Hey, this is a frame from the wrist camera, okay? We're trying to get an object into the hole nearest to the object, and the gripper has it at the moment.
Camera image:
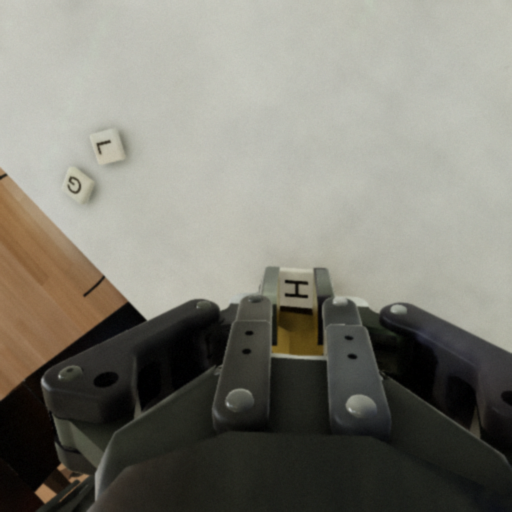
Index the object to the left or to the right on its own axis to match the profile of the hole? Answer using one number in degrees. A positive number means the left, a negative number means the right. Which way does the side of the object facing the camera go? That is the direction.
3
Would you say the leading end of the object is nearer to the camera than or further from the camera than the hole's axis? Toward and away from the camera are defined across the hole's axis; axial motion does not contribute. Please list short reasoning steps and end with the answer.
Leading end at (297, 305), hole at (298, 309)
Gap along the axis ≈ 0.5 mm
Pushed straight in, it lands at (297, 306)
Its miss has a component of 3.0 px further from the camera
Scale that way ≈ 1.0 px/mm
Offset = 3.0 / 1.0 = 3.0 mm
=> further
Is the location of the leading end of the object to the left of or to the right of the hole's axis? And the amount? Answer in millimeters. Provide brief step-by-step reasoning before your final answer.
Leading end at (297, 305), hole at (298, 309)
Gap along the axis ≈ 0.5 mm
Pushed straight in, it lands at (297, 306)
Its miss has a component of 1.4 px to the left
Scale that way ≈ 2.07 px/mm
Offset = 1.4 / 2.07 = 0.7 mm
=> left, 0.7 mm
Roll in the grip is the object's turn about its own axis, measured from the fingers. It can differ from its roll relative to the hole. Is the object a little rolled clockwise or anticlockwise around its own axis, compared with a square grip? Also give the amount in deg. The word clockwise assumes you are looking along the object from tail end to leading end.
clockwise, 8°
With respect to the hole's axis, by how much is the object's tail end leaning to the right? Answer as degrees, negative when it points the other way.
-1
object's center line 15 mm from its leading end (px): (297, 277)
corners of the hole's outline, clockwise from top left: (279, 303), (321, 309), (319, 316), (276, 310)
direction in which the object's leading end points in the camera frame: [0.03, 0.94, 0.34]
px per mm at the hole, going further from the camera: 1.0
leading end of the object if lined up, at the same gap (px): (298, 308)
